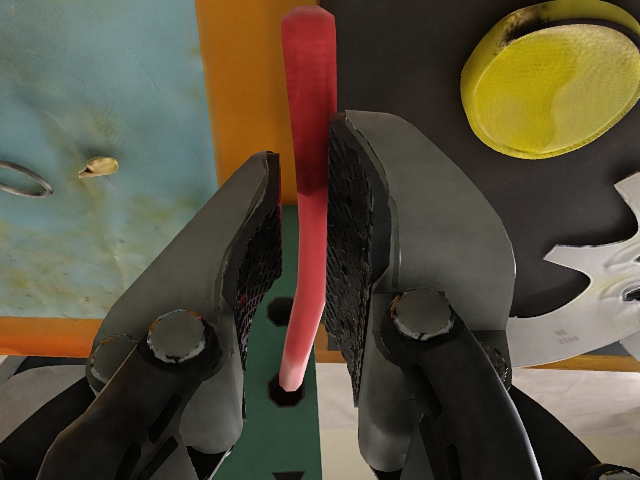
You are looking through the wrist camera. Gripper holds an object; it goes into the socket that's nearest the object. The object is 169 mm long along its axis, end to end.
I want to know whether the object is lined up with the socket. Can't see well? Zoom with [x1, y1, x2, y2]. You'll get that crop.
[230, 330, 330, 430]
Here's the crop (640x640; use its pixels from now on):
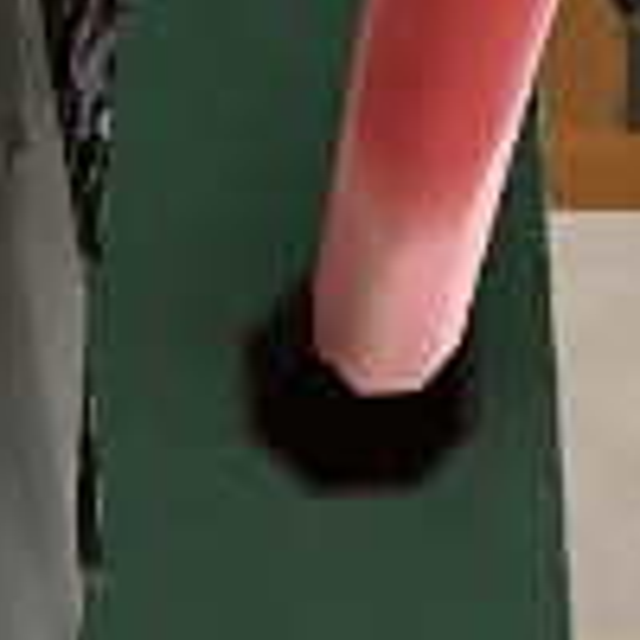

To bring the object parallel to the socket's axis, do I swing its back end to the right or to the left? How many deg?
0°

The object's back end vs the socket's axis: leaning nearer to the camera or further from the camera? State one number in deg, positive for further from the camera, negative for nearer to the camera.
-6

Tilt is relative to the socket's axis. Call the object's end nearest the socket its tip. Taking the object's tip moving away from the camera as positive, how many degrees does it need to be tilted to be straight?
-6°

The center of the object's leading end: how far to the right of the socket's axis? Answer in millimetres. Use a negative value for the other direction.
1.5

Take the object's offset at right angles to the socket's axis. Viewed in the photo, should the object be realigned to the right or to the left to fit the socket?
Left

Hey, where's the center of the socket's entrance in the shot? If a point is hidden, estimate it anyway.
[359, 380]

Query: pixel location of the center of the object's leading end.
[386, 318]

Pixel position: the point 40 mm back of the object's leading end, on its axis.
[395, 65]

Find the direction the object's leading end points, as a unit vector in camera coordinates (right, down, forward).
[-0.05, 0.51, 0.86]

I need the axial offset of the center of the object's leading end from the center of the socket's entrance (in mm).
8.9 mm

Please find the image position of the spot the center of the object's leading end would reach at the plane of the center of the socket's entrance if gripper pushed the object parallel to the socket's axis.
[384, 380]

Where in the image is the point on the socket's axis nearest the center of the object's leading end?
[360, 318]
